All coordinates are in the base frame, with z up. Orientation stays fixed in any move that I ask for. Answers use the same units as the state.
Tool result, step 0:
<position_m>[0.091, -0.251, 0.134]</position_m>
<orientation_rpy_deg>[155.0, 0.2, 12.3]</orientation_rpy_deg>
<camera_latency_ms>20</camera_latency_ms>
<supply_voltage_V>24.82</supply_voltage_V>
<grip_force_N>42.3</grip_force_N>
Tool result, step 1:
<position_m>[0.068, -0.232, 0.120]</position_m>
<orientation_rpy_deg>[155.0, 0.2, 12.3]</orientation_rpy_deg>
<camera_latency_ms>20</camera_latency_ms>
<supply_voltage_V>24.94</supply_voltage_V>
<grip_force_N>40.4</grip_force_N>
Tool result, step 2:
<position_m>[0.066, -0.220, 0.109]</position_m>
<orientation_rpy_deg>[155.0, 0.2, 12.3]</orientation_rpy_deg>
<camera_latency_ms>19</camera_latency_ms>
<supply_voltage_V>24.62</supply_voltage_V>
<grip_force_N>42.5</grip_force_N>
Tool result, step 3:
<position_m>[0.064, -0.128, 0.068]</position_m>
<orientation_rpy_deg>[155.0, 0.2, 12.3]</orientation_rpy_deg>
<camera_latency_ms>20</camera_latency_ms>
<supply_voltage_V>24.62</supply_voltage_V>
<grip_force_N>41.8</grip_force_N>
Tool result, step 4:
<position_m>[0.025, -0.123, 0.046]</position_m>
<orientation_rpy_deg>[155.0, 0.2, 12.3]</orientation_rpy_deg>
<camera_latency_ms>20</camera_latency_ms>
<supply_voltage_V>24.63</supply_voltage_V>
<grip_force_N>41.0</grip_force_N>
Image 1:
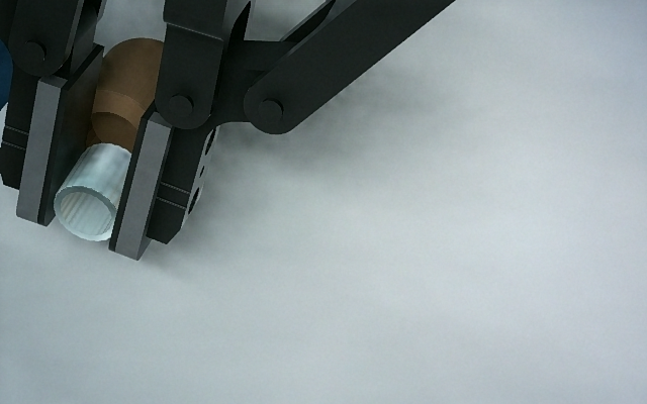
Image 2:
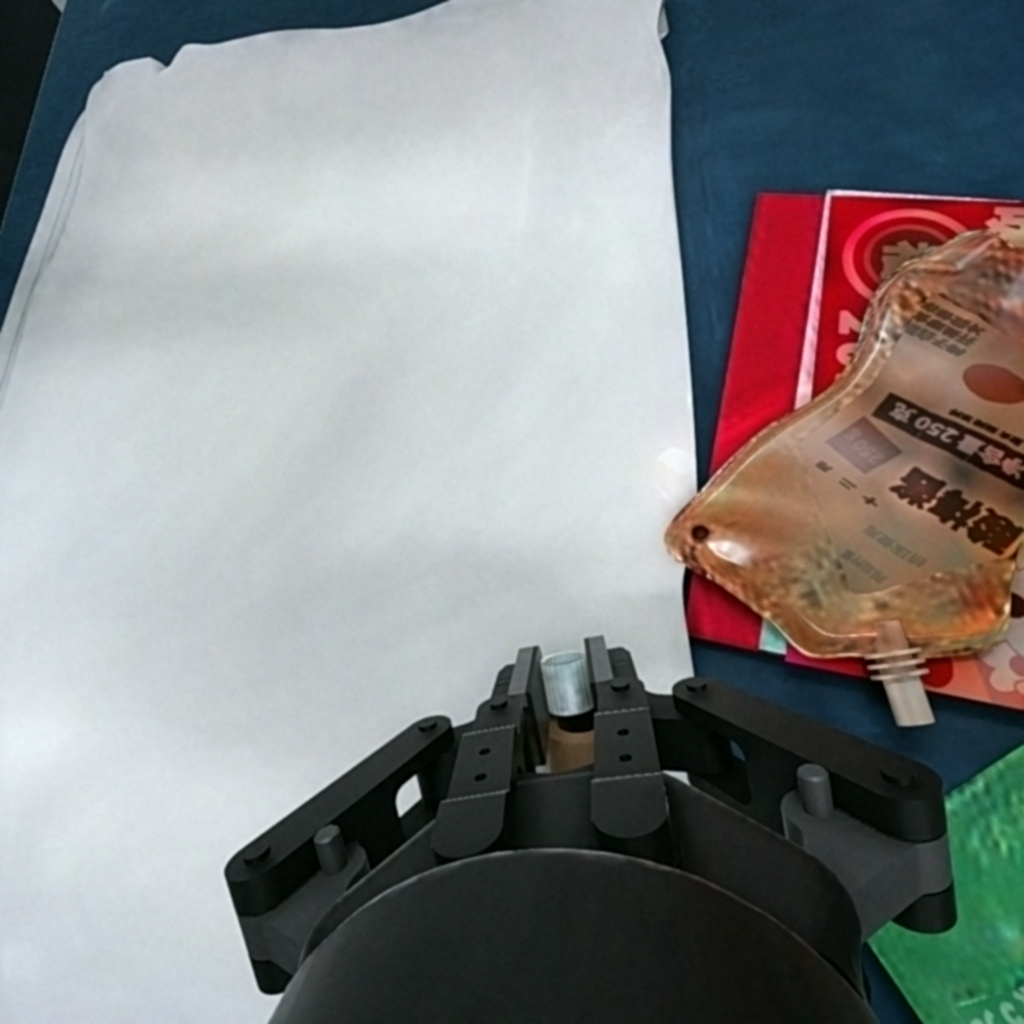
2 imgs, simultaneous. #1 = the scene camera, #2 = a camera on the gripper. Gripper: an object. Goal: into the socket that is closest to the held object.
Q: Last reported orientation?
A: [155.0, 0.2, 12.3]
